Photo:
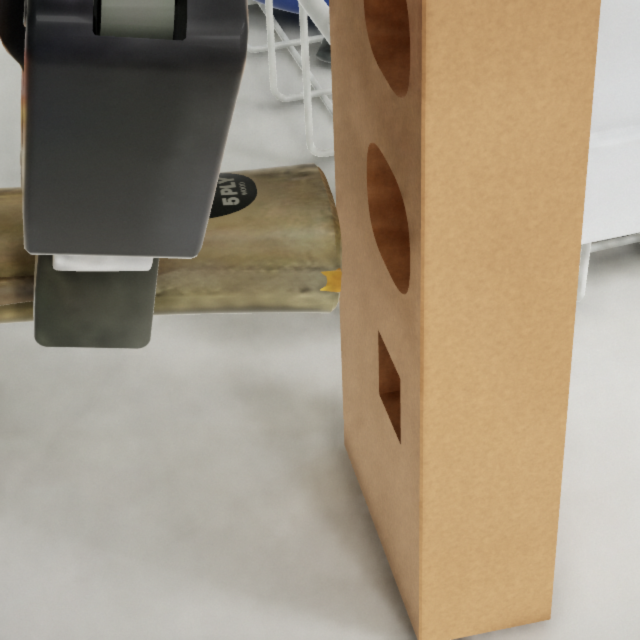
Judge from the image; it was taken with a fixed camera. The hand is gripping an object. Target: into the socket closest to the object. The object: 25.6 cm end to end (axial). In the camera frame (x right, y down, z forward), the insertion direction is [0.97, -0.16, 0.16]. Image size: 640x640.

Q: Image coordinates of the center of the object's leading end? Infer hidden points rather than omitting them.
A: (329, 236)
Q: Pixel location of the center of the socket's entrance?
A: (387, 217)
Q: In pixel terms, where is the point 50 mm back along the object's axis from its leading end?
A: (85, 246)
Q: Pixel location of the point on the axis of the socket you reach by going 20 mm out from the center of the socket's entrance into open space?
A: (294, 231)
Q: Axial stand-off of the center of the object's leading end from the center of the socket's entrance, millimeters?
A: 13 mm
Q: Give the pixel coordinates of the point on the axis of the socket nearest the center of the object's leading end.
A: (325, 227)
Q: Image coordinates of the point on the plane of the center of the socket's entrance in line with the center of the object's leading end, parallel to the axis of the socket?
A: (392, 227)
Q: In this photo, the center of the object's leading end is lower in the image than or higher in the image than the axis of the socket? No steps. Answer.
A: lower
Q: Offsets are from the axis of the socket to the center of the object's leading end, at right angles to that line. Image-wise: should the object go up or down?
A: Up
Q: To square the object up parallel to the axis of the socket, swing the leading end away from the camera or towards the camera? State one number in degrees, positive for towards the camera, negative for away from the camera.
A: -1
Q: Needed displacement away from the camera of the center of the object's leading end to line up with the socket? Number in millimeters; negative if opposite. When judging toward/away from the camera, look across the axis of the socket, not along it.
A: 3
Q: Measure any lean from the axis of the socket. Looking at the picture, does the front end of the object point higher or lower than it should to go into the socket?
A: lower
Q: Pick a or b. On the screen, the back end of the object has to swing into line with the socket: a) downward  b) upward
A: a
